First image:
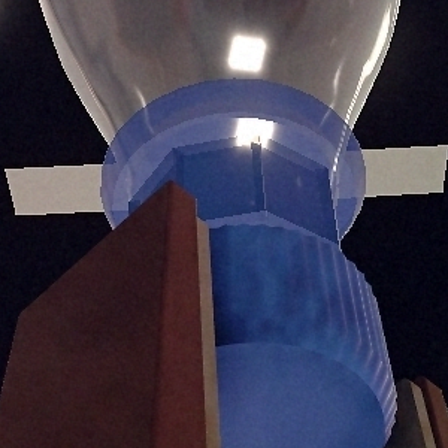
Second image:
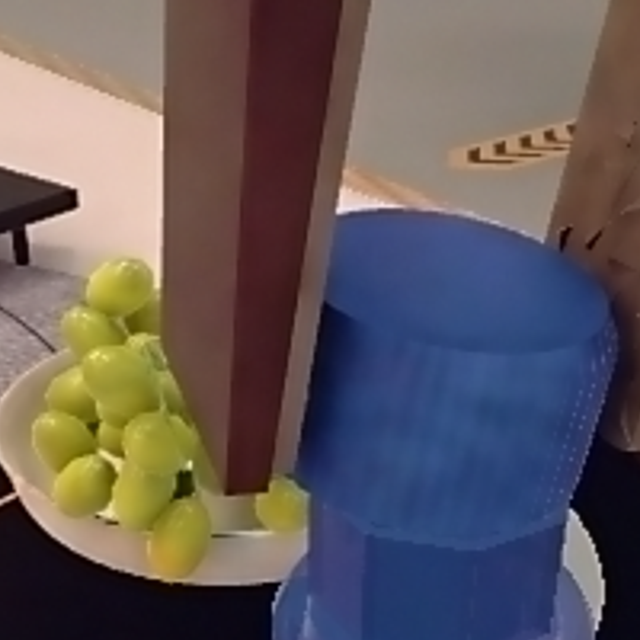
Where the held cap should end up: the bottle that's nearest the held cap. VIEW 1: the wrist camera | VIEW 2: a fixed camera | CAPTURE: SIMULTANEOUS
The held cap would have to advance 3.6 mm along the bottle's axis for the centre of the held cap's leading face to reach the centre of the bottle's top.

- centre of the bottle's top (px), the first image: (240, 291)
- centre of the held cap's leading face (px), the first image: (242, 333)
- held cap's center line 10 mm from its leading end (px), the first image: (247, 398)
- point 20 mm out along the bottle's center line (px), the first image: (249, 441)
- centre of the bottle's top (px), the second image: (444, 476)
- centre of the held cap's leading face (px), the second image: (417, 434)
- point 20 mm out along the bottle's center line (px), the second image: (460, 269)
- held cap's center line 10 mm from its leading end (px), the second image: (437, 337)
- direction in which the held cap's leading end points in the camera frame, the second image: [-0.17, 0.80, 0.58]
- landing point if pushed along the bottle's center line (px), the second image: (415, 469)
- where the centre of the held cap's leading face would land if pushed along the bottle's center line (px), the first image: (240, 308)
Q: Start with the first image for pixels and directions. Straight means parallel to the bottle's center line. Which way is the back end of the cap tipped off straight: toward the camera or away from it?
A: The back end is tipped toward the camera.
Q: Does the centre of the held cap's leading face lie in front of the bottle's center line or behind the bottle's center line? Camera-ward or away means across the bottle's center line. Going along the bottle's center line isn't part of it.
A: behind
